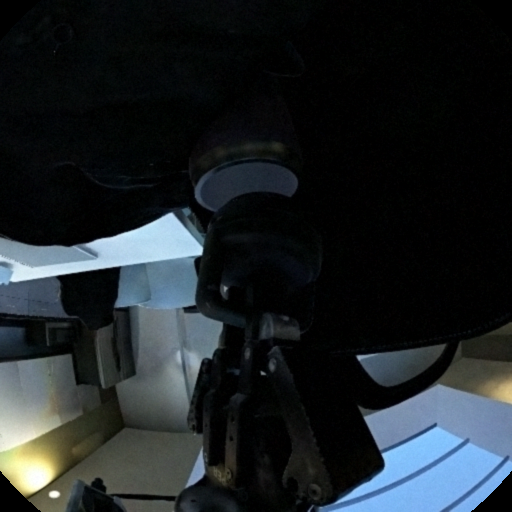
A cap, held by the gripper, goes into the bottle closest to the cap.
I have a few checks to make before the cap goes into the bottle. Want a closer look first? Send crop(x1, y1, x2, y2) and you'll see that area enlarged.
crop(120, 130, 320, 330)
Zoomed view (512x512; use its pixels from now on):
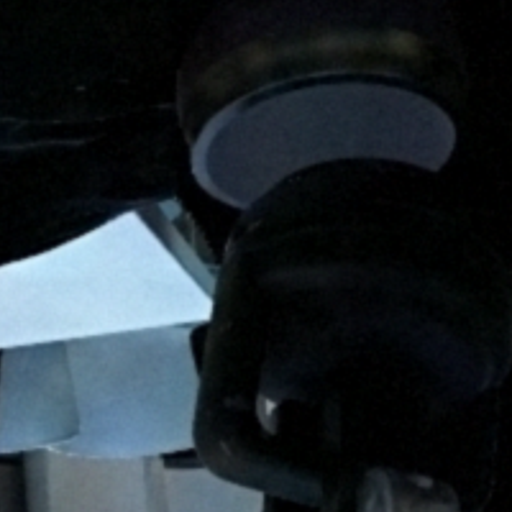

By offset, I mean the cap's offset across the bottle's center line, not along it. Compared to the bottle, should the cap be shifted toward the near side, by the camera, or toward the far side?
Toward the near side, 7.5 mm.

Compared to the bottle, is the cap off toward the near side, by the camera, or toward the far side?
Toward the far side, 7.5 mm.

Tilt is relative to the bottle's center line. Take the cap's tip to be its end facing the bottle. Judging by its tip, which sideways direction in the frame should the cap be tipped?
Left

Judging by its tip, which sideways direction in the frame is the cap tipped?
Right

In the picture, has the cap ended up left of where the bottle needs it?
No

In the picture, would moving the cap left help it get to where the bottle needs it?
Yes

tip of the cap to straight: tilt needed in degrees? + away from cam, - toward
-21°

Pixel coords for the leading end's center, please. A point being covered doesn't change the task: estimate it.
(372, 254)

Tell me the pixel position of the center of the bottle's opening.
(331, 158)

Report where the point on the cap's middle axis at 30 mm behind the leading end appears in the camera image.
(362, 348)

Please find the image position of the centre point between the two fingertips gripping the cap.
(342, 390)

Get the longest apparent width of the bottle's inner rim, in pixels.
251 px

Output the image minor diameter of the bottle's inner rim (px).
127 px

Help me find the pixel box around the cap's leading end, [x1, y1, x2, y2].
[247, 157, 499, 325]

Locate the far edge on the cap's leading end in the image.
(371, 325)

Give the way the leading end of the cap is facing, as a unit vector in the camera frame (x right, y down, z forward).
[0.10, -0.83, 0.55]

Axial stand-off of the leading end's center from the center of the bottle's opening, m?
0.0276 m

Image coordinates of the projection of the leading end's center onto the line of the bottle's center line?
(343, 249)

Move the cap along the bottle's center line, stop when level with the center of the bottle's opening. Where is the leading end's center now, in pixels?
(358, 167)
